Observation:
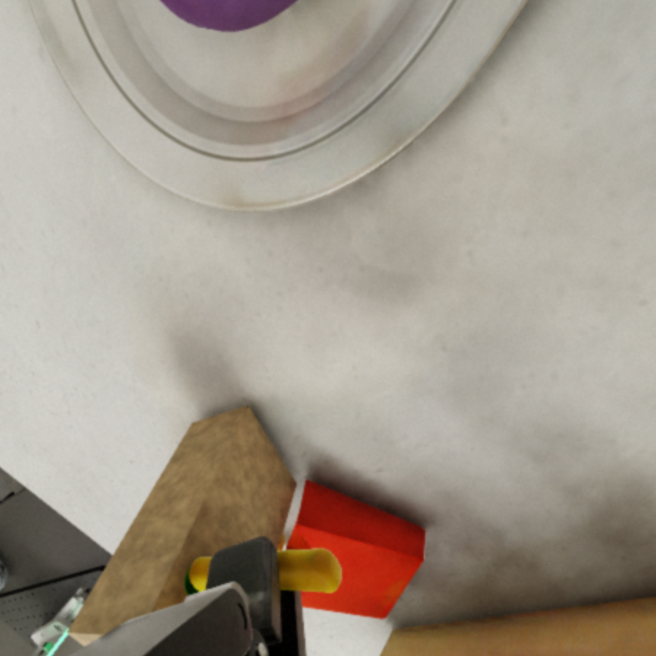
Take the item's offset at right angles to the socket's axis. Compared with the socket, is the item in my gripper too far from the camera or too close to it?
It's too close to the camera.
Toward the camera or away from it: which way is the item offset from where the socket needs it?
Toward
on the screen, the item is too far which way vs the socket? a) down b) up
b
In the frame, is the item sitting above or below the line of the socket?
Above
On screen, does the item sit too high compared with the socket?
Yes
